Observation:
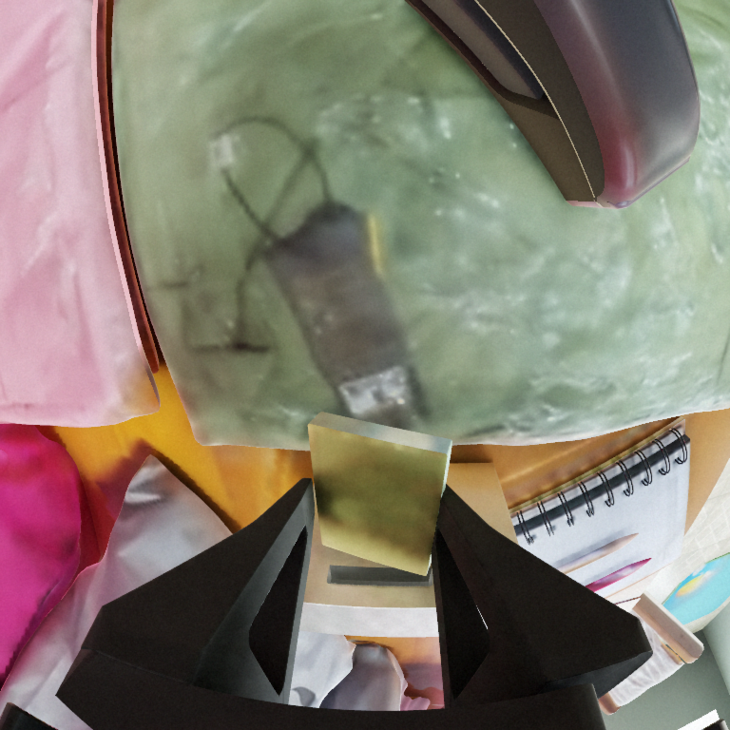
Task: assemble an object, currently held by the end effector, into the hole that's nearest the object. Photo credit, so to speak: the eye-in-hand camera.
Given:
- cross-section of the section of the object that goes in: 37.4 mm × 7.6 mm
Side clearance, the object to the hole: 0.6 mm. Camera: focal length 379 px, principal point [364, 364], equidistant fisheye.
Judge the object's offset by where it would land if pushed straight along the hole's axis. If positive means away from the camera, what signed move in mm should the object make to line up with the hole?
+0.9 mm
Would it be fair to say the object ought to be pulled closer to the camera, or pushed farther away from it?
pushed
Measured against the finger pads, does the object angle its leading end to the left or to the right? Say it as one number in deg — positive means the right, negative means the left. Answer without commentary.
+1
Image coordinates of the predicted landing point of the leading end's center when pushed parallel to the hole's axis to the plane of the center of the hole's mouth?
[375, 578]
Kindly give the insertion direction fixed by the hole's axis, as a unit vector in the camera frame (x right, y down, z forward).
[0.01, 0.91, 0.42]
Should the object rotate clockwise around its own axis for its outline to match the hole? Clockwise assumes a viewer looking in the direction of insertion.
no
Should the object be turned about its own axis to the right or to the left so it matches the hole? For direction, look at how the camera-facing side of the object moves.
right
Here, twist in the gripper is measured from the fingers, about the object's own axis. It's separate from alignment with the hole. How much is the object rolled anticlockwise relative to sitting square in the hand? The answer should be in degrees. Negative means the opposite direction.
-21
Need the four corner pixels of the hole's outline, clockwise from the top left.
[329, 564], [431, 567], [432, 586], [326, 583]
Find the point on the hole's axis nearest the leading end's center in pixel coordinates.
[380, 552]
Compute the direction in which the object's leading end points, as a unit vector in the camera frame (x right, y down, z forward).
[0.00, 0.92, 0.40]
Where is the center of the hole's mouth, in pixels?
[379, 576]
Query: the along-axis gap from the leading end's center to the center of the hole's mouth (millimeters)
15.7
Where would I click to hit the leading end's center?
[375, 554]
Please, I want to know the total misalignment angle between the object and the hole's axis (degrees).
2
